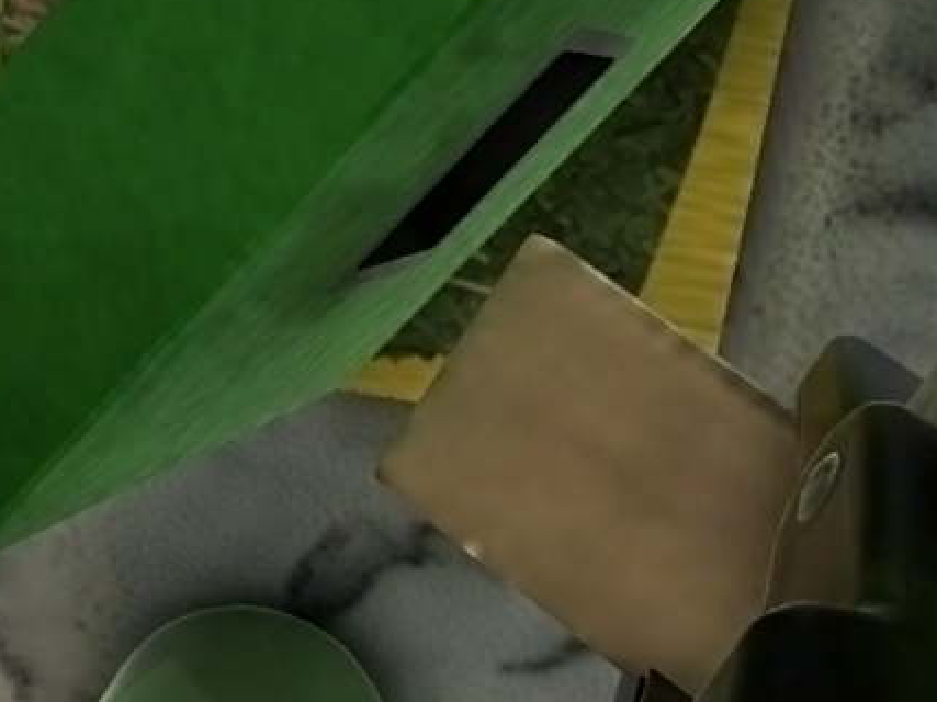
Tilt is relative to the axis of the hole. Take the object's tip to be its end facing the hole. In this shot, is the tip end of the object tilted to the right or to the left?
It's tilted to the left.

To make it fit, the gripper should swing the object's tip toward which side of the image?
Right

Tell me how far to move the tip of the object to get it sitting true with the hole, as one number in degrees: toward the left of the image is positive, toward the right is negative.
-14°

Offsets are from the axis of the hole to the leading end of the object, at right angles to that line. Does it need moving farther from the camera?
Yes.

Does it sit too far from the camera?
No.

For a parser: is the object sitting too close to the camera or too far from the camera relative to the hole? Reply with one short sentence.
It is too close to the camera.

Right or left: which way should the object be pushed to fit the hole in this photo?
It should be pushed to the right.
